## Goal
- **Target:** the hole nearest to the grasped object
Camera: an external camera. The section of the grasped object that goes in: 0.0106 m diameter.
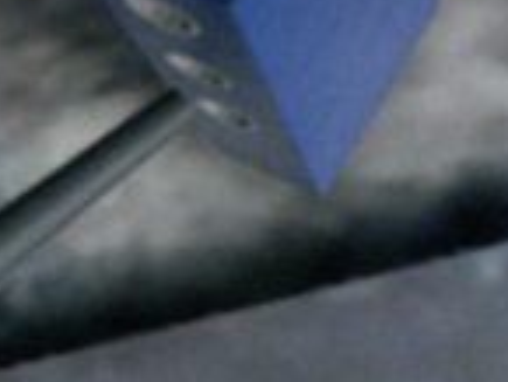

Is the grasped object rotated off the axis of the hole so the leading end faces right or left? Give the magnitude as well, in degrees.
Right, 21 degrees

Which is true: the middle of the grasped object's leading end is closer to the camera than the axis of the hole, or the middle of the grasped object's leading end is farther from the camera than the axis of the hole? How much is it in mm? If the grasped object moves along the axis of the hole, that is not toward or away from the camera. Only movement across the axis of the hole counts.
Unclear from this view: somewhere between 2.0 mm closer and 10.0 mm farther. I'd look again from closer, or from another side.
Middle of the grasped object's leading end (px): (183, 103)
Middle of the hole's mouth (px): (197, 71)
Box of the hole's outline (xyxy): [169, 55, 225, 86]
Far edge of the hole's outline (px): (194, 76)
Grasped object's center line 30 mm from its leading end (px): (58, 200)
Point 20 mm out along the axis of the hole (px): (141, 164)
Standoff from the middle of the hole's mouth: 5.6 mm
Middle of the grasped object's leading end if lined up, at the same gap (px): (181, 97)
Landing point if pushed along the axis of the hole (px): (199, 77)
